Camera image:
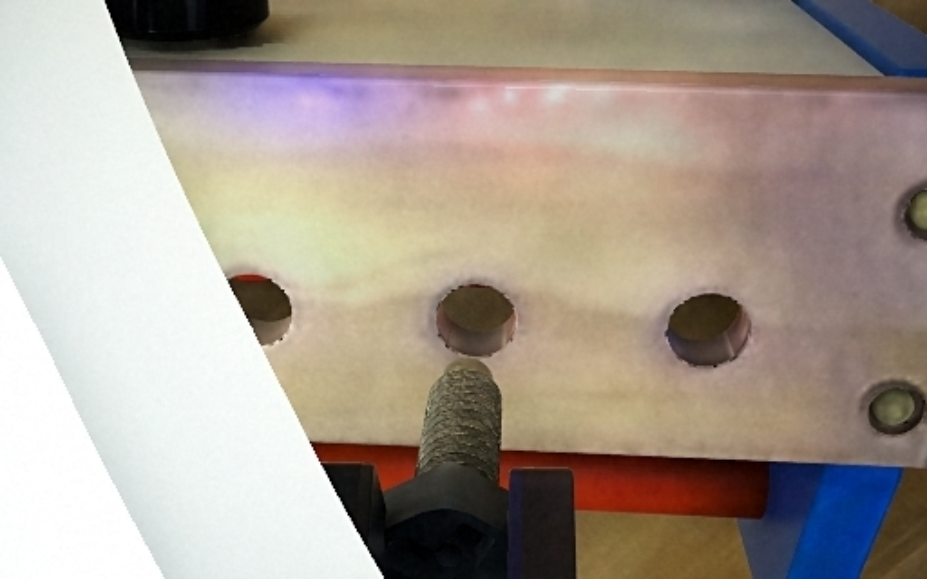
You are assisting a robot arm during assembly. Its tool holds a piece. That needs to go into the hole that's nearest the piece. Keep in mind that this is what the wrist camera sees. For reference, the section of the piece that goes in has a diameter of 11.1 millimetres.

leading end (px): (467, 379)
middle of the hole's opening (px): (476, 321)
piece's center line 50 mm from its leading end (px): (448, 572)
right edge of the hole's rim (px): (516, 326)
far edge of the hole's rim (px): (471, 357)
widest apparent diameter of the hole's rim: 80 px
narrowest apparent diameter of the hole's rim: 72 px
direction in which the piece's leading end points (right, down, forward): [0.05, -0.37, 0.93]
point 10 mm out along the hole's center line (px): (472, 347)
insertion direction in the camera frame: [0.06, -0.41, 0.91]
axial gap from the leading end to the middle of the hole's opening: 22 mm
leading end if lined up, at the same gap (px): (468, 382)
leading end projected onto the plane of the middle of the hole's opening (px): (474, 319)

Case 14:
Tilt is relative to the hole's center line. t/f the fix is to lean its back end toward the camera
false

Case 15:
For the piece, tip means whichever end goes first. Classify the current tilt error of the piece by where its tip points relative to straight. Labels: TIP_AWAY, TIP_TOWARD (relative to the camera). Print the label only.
TIP_AWAY
